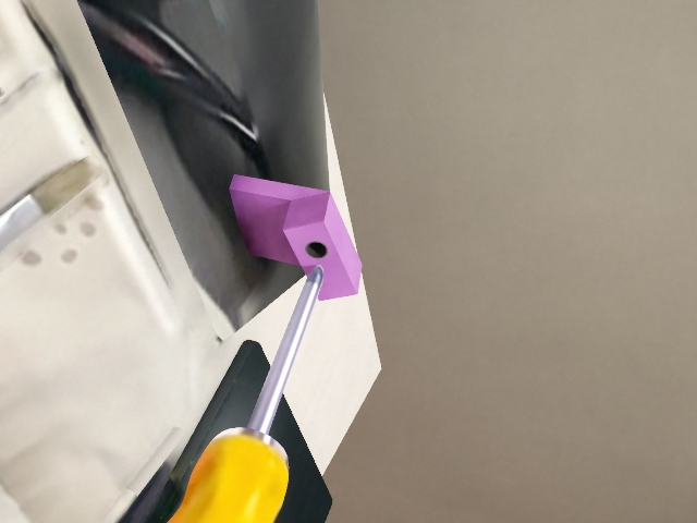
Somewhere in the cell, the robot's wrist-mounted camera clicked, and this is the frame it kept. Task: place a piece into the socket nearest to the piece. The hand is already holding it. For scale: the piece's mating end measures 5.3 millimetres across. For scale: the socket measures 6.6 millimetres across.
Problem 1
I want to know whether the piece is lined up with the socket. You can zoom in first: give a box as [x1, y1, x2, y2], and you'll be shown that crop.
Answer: [260, 220, 380, 340]
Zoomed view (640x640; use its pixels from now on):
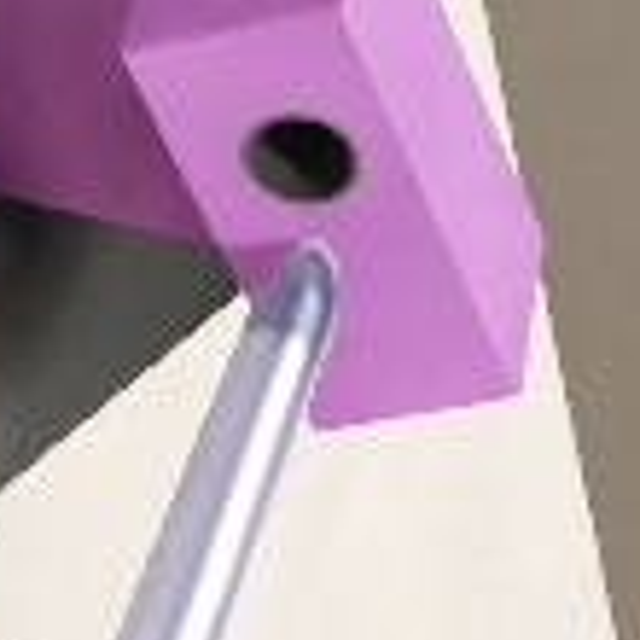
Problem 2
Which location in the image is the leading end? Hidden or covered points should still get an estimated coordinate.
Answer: (318, 253)
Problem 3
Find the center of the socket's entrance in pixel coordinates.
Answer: (300, 160)
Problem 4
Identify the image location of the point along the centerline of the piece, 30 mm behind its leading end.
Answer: (207, 539)
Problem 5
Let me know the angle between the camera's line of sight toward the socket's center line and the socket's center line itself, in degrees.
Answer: 42°
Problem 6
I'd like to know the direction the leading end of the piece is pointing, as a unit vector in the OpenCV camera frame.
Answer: [0.17, -0.52, 0.83]
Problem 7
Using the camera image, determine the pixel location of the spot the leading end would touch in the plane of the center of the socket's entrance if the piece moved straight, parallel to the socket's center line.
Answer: (320, 244)
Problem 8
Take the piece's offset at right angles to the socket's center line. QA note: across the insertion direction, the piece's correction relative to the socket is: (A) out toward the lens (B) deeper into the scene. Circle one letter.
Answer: A
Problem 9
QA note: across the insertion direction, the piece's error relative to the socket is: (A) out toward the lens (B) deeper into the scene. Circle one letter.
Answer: B
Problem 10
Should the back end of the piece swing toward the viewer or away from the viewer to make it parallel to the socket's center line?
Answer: away
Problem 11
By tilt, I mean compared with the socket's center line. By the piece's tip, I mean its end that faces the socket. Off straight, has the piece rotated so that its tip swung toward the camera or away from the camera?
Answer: Away from the camera
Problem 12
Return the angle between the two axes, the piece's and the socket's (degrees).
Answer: 10°
